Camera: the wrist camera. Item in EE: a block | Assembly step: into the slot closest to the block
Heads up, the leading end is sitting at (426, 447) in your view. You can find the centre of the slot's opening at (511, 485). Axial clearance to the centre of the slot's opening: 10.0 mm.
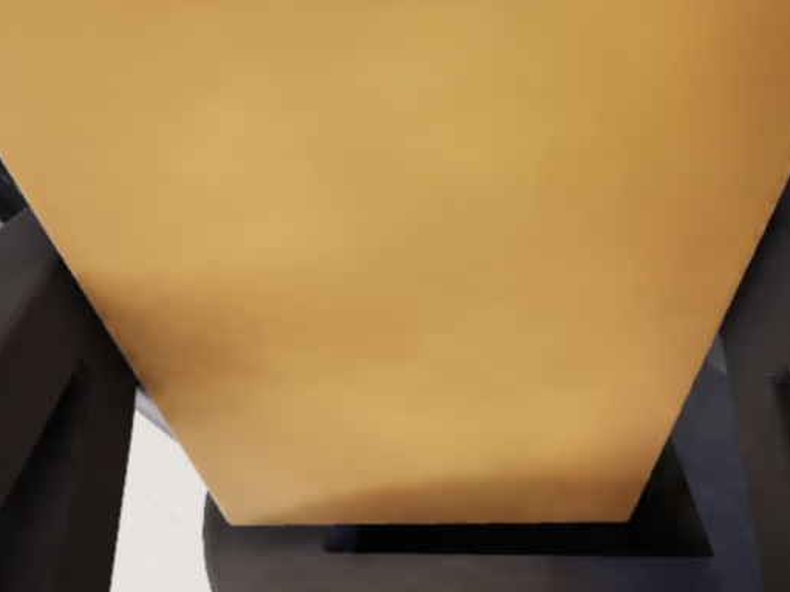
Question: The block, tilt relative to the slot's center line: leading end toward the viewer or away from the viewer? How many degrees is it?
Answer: Away, 12°
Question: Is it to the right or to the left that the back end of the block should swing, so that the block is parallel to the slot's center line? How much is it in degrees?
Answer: 0°
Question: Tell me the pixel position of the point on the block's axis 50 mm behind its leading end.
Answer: (417, 224)
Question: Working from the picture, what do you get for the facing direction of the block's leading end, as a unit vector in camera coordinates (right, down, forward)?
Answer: [0.03, 0.48, 0.87]
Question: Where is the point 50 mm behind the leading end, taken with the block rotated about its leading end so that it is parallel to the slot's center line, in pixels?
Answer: (430, 164)
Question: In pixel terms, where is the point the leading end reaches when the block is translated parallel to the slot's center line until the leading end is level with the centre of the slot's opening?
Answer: (426, 484)
